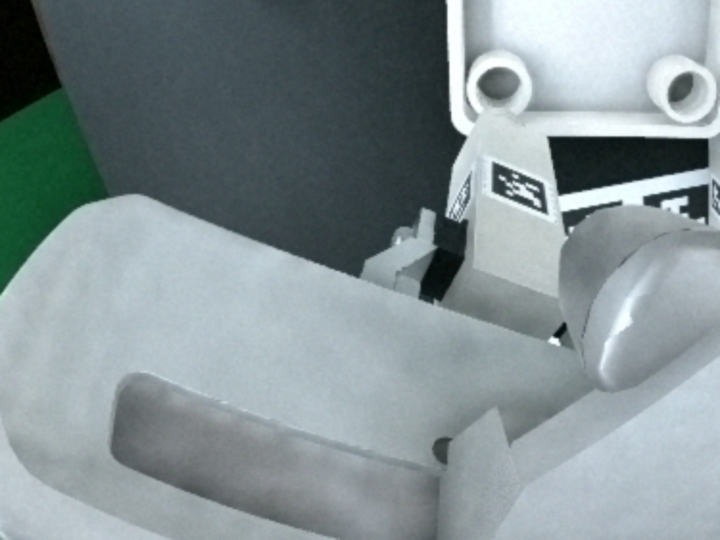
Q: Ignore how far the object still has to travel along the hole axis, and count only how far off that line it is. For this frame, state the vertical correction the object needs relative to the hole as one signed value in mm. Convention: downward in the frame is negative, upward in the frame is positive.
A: +11.5 mm

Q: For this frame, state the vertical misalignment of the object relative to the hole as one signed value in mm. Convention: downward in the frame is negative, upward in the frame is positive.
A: -11.5 mm

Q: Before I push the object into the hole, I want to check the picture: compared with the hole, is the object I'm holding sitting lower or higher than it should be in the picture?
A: lower

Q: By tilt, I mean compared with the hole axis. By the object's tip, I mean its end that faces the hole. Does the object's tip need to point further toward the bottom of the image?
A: Yes
